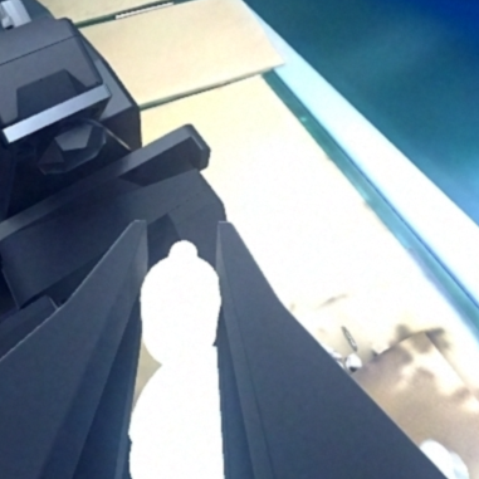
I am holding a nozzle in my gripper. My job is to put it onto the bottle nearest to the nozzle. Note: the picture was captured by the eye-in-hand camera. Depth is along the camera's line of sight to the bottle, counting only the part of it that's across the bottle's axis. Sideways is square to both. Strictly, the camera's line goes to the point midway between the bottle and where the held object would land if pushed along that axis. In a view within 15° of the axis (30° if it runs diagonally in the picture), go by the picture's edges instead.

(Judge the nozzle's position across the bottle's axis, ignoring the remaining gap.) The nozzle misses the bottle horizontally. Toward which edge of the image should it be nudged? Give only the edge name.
left

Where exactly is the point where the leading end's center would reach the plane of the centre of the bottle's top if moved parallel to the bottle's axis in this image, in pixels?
x=200, y=384

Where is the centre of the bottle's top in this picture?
x=188, y=385

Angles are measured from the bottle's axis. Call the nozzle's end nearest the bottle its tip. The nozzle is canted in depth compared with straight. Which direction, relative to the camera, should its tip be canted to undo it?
Toward the camera

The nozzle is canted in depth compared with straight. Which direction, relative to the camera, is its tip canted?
Away from the camera

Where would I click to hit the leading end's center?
x=180, y=325

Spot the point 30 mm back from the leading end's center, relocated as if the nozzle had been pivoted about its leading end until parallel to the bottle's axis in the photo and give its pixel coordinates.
x=150, y=241

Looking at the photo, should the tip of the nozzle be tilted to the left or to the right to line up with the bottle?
To the right.

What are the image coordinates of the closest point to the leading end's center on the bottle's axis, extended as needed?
x=165, y=327
